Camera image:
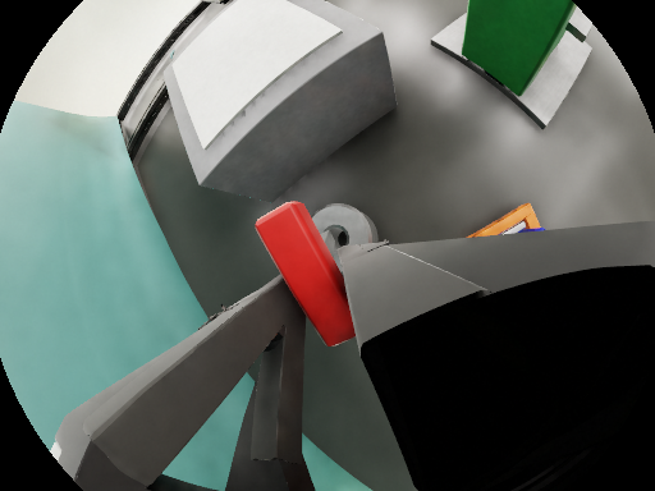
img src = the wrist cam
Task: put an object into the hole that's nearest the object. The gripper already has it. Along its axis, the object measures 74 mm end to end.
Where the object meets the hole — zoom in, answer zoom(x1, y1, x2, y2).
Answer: zoom(260, 220, 390, 350)
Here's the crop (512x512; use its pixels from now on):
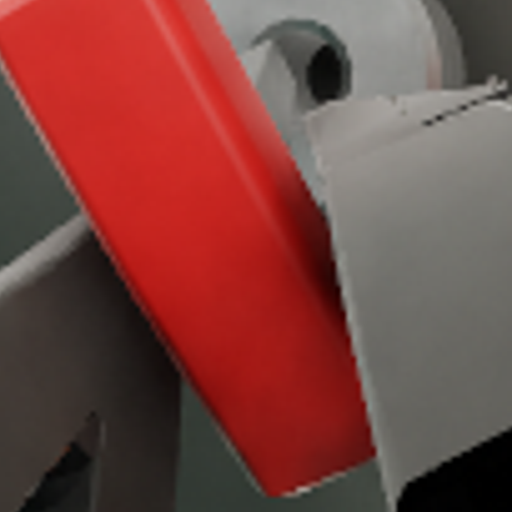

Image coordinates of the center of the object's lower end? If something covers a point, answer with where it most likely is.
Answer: [261, 74]

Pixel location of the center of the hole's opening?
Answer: [296, 75]

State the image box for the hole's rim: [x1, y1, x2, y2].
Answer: [246, 21, 348, 129]

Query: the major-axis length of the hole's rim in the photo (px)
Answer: 108 px

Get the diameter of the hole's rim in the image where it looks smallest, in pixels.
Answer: 101 px

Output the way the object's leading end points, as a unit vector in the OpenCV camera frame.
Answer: [0.05, -0.20, 0.98]

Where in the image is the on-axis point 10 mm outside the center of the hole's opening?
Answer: [275, 74]

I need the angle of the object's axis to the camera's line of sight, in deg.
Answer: 10.4°

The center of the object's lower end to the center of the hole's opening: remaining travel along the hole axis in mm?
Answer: Can't tell exactly from this far: roughly 0 to 9 mm. A closer look would settle it.

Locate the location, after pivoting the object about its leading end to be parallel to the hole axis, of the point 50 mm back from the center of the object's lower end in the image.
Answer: [91, 69]

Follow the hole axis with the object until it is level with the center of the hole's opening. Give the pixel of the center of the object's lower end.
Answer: [274, 74]

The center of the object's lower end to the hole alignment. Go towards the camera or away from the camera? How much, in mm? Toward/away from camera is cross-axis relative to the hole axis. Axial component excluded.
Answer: Towards, 3.5 mm

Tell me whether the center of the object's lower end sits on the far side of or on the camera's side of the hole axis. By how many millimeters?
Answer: Far side, 3.5 mm

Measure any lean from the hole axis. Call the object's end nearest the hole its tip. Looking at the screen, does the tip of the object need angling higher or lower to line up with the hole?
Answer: Lower

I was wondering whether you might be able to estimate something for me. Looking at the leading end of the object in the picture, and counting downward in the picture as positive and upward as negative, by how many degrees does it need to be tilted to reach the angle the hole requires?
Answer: +9.9°

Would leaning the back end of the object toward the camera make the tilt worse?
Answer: Yes

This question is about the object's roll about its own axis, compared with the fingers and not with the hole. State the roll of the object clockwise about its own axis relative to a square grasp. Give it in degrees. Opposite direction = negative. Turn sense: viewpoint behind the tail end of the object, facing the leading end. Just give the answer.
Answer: -2.2
